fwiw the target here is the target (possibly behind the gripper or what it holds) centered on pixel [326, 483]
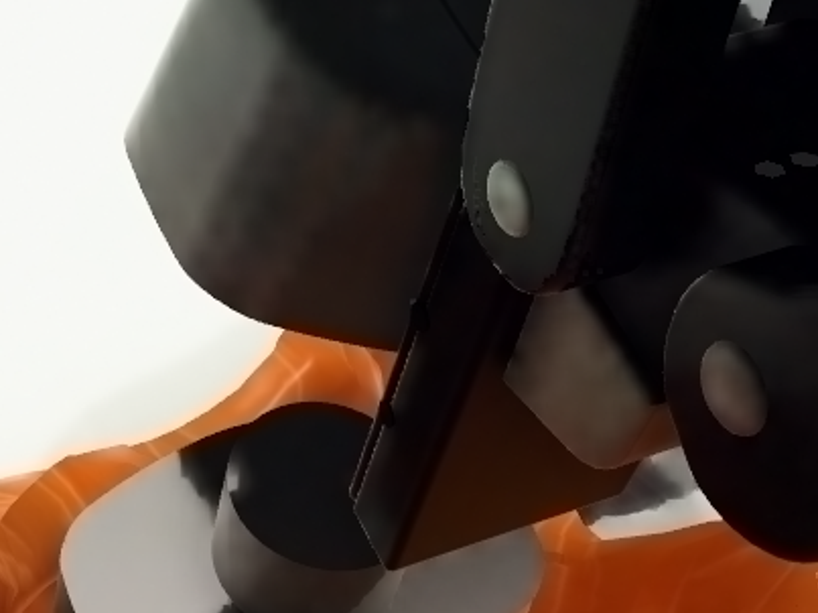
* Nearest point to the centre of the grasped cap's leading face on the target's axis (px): (403, 221)
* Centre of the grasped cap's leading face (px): (409, 199)
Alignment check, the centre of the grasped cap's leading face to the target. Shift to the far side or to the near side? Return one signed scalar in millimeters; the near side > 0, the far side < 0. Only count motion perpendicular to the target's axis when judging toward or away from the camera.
2.4
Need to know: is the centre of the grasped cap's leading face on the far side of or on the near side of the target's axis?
Far side
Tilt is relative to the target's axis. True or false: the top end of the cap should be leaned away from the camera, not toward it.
False
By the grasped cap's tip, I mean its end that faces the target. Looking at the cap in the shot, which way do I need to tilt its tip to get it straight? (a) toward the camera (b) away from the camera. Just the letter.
b
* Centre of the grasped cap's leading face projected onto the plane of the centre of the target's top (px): (332, 462)
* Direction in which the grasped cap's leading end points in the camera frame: [-0.35, 0.64, 0.68]
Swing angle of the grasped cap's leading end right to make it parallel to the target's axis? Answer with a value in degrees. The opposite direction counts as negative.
13
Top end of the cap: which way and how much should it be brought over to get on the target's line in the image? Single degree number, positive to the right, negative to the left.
-13°
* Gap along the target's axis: 34.0 mm
